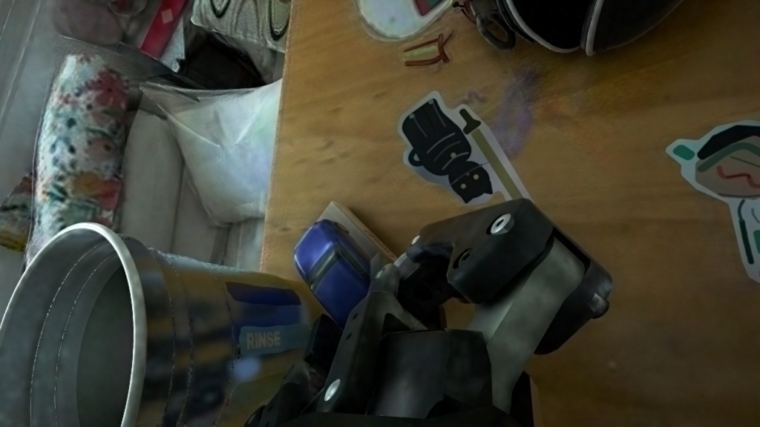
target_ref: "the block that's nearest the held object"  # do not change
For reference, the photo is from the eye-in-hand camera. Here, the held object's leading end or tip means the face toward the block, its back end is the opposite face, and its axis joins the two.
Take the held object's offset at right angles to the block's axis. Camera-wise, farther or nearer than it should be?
Nearer

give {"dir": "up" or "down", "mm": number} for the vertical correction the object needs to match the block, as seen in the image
{"dir": "up", "mm": 10}
